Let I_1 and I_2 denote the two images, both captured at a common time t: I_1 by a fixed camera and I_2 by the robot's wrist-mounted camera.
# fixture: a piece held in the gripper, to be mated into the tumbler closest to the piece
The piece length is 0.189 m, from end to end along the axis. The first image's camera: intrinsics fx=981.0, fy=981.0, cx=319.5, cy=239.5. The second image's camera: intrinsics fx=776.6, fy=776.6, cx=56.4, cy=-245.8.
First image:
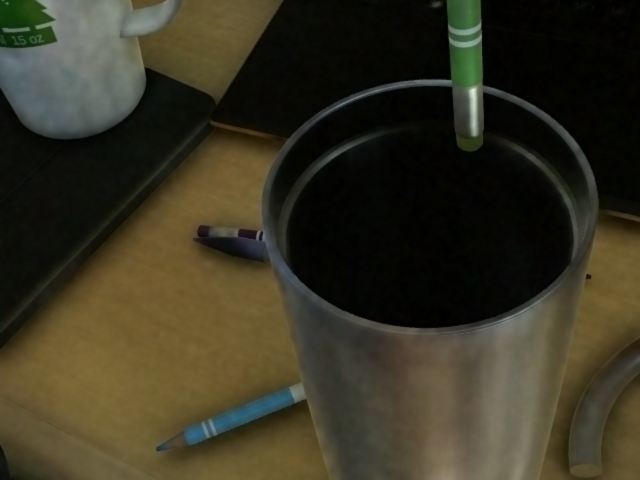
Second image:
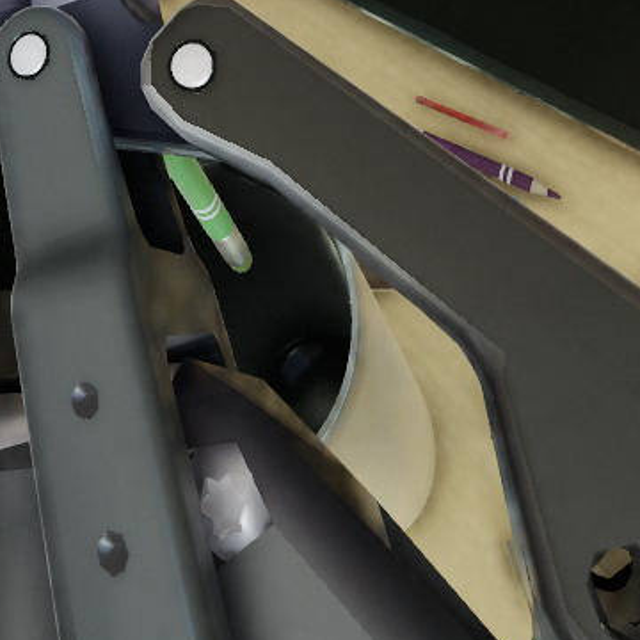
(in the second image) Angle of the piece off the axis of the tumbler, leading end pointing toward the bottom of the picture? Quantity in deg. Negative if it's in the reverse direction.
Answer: 7

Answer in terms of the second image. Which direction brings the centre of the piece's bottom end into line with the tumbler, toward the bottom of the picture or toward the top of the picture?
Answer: down

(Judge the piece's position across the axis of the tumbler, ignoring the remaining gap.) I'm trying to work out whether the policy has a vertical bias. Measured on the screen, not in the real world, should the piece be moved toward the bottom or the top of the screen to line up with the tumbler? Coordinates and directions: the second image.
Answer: Bottom
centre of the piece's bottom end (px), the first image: [470, 145]
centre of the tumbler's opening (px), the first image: [426, 192]
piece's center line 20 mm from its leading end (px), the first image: [466, 75]
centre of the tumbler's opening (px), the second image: [200, 290]
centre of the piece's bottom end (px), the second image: [241, 260]
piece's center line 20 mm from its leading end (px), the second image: [218, 223]
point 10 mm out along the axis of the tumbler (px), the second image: [188, 279]
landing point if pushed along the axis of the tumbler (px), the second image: [247, 268]
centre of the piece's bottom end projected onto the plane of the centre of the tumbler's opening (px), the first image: [469, 163]

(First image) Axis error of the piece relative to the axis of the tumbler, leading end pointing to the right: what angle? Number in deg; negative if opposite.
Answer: 3
